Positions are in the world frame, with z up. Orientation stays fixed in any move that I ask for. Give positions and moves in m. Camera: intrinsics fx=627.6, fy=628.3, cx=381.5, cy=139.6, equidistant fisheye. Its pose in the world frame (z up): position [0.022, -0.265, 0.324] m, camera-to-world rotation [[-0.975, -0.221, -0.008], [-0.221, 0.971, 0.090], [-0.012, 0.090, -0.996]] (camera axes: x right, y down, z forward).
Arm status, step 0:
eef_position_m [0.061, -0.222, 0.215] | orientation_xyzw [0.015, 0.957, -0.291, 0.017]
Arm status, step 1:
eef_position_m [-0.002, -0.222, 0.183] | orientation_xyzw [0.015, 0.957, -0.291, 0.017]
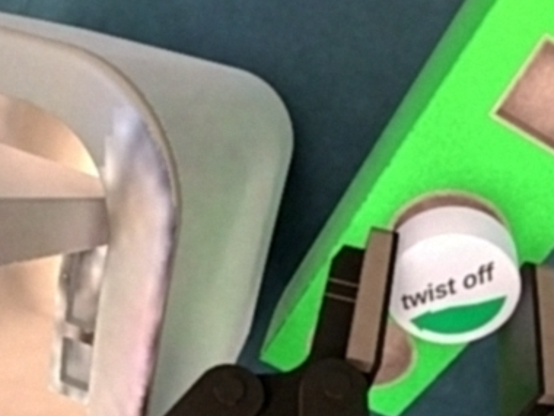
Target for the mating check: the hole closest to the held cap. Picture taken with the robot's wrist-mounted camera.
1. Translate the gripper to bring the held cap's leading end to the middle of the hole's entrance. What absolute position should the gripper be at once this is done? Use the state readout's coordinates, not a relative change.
[-0.005, -0.220, 0.153]
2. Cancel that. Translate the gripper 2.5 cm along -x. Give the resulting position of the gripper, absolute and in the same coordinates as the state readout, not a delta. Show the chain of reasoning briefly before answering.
Now at [-0.002, -0.222, 0.183]
Move by [-0.025, 0.000, 0.000]
x: -0.002 - 0.025 = -0.027
y: -0.222 + 0.000 = -0.222
z: 0.183 + 0.000 = 0.183
Answer: [-0.027, -0.222, 0.183]
